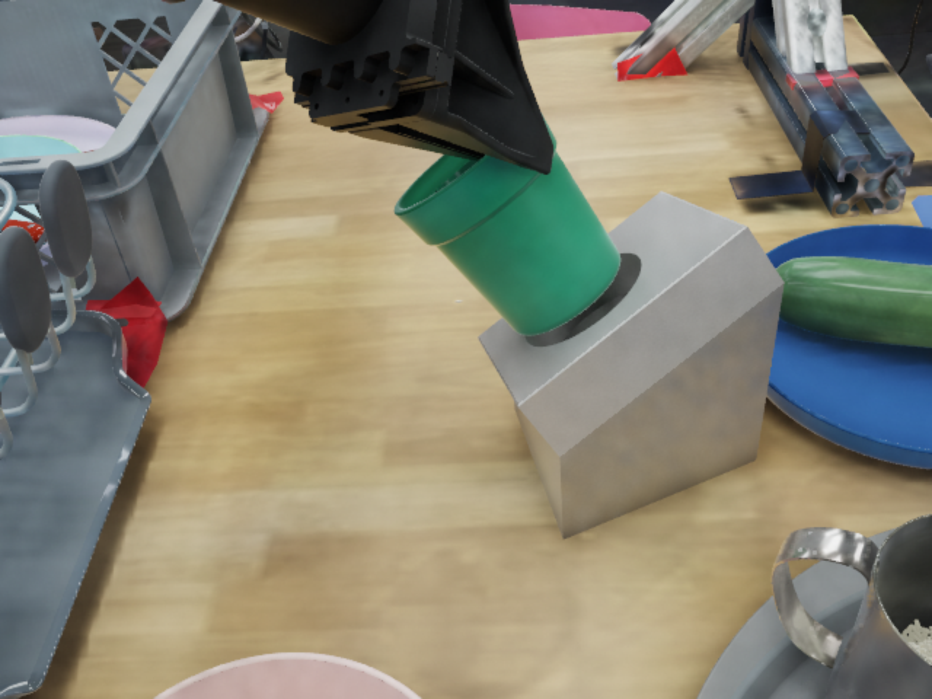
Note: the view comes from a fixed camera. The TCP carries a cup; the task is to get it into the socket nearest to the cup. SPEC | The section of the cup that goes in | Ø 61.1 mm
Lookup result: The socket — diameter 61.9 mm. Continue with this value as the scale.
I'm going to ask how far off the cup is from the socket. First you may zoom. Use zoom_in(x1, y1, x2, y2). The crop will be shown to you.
zoom_in(410, 70, 690, 350)
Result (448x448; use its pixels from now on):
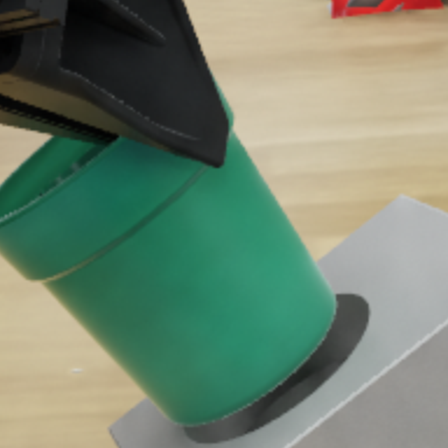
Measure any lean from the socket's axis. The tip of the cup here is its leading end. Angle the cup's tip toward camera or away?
away
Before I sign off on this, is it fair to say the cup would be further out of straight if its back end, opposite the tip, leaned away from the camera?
Yes
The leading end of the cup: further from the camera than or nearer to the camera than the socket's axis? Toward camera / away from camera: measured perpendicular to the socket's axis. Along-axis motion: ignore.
Further
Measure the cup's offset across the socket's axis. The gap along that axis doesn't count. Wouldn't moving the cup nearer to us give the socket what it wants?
Yes
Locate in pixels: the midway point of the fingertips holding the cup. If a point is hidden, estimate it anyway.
(212, 144)
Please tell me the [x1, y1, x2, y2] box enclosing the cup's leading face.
[176, 298, 339, 429]
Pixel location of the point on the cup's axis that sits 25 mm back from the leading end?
(204, 295)
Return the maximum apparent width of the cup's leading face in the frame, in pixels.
198
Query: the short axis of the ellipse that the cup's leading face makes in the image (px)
67
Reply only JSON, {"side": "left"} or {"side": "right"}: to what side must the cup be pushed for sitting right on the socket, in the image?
{"side": "right"}
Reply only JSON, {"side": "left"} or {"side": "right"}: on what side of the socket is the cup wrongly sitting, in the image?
{"side": "left"}
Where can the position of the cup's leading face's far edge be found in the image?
(237, 337)
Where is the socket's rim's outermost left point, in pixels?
(185, 433)
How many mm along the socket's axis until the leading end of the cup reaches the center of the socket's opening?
0.9 mm
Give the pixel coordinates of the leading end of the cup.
(255, 362)
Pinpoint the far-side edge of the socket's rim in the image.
(250, 336)
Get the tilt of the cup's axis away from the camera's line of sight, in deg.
70
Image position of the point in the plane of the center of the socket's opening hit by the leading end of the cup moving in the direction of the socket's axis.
(257, 365)
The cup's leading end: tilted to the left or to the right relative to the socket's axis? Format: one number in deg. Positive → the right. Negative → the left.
0
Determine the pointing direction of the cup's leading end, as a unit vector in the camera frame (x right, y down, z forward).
[0.61, 0.73, 0.31]
